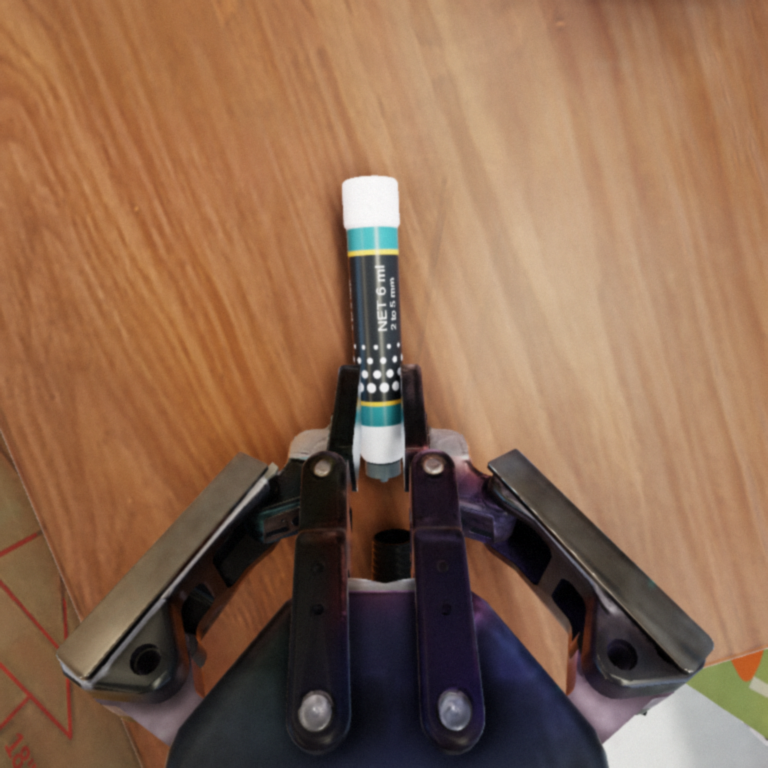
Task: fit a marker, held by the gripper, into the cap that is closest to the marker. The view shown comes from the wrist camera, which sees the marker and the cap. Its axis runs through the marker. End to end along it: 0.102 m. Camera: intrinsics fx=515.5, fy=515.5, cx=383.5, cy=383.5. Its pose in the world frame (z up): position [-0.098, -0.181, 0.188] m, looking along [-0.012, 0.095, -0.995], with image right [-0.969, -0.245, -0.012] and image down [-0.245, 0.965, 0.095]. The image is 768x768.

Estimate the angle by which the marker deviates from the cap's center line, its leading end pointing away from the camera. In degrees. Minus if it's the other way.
+5.6
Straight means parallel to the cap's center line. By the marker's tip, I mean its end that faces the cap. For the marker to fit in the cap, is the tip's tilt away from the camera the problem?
Yes
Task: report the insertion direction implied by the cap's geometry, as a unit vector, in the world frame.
[-0.29, 0.96, 0.00]
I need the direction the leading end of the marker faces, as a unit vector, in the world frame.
[-0.29, 0.95, -0.09]
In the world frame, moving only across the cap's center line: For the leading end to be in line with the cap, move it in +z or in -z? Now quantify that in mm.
0.7 mm +z
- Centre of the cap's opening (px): (393, 536)
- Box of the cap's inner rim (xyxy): [374, 529, 413, 544]
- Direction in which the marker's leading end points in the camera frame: [0.05, 0.98, 0.19]
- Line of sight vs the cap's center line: 68.2 deg
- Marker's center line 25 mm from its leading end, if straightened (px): (380, 413)
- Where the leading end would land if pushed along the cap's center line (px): (386, 536)
